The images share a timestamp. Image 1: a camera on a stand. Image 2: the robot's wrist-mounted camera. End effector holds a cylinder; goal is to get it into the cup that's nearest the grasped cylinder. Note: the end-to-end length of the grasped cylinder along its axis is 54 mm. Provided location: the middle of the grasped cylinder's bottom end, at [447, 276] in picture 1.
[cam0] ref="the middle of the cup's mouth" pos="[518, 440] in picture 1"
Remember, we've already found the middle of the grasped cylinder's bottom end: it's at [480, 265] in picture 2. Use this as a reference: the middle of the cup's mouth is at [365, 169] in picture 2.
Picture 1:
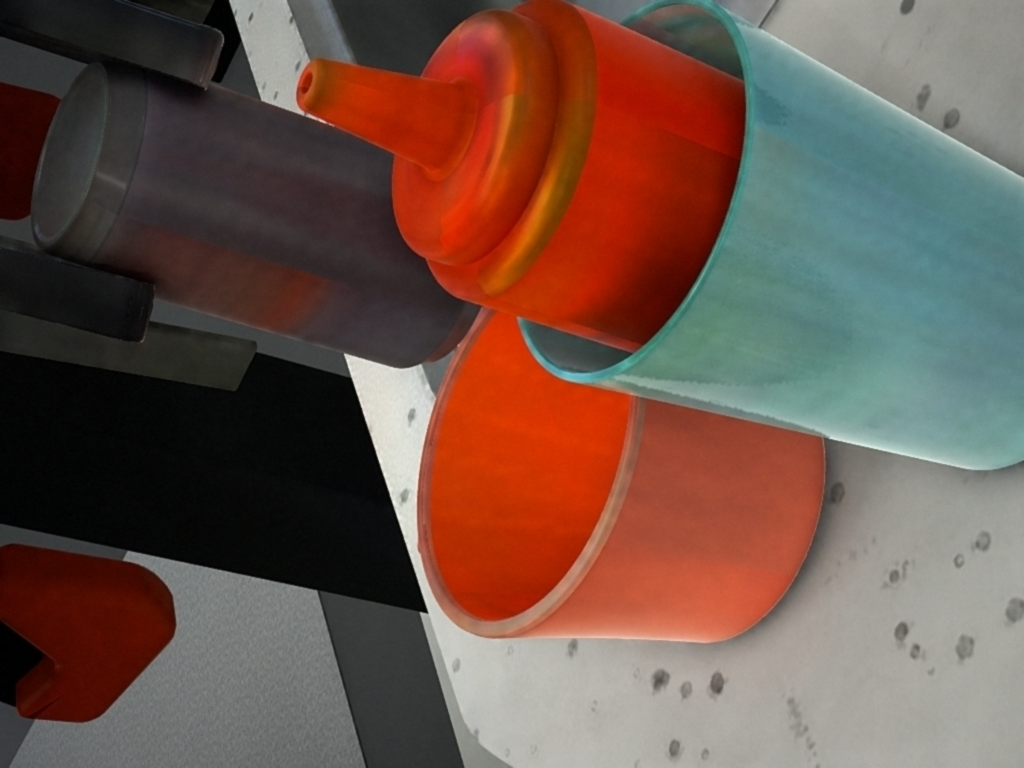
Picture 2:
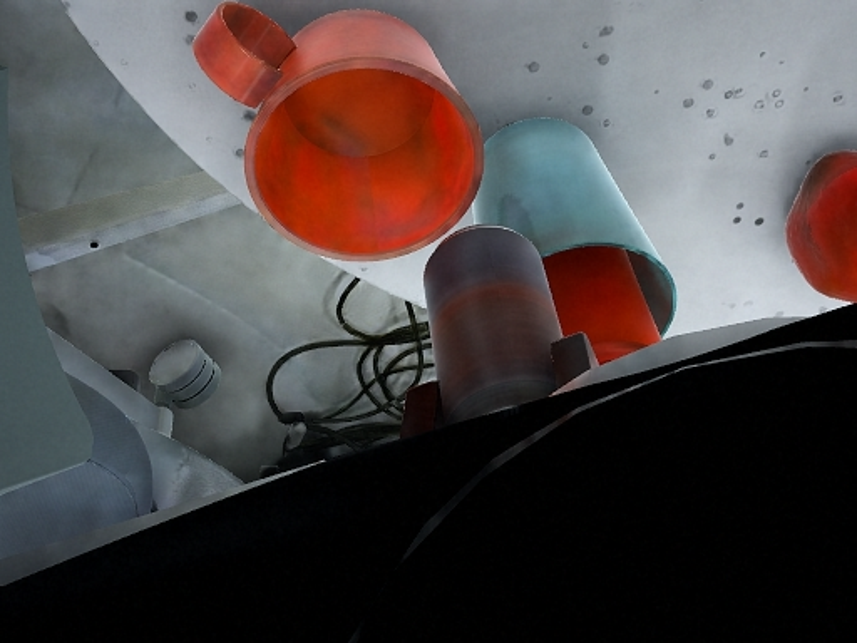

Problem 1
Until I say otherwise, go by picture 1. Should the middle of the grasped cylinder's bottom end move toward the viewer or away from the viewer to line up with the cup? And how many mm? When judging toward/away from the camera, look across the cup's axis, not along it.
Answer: Away, 18 mm
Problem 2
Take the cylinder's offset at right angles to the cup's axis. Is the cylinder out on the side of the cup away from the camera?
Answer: No
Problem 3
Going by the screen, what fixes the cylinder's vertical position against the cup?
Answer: Bring it lower
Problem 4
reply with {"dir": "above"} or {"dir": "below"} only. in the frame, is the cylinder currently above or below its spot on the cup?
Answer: {"dir": "above"}
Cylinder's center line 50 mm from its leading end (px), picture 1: [96, 163]
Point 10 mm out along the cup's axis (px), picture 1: [461, 424]
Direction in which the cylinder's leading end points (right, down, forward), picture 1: [0.83, 0.24, 0.50]
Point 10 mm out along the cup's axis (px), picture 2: [368, 193]
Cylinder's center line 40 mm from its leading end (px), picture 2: [507, 392]
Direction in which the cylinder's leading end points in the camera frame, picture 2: [-0.09, -0.68, 0.73]
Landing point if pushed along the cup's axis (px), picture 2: [465, 193]
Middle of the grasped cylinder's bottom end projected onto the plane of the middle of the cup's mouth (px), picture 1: [619, 332]
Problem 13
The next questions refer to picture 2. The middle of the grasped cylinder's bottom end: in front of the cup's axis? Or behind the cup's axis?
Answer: Behind
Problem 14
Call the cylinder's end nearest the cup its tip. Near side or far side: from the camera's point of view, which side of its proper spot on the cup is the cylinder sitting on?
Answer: Far side
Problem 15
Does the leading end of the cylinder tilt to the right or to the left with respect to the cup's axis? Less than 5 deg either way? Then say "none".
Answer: none
